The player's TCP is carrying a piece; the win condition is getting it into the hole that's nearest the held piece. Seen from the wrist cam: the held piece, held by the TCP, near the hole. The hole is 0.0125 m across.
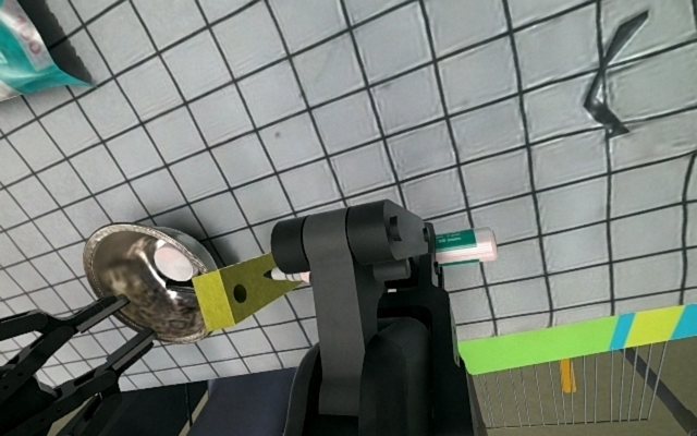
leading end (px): (263, 275)
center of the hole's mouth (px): (240, 293)
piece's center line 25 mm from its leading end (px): (298, 270)
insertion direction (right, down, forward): [-0.91, 0.29, 0.30]
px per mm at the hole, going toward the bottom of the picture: 1.5
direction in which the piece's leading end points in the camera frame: [-0.93, 0.18, 0.33]
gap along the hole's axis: 24.4 mm
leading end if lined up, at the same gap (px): (271, 285)
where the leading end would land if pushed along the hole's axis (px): (232, 284)
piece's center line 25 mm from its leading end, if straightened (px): (298, 265)
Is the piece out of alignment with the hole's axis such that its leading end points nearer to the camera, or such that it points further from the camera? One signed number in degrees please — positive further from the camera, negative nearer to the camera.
1.3
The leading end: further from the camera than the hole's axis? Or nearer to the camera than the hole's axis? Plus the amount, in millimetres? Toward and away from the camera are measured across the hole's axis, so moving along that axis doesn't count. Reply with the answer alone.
5.1 mm nearer
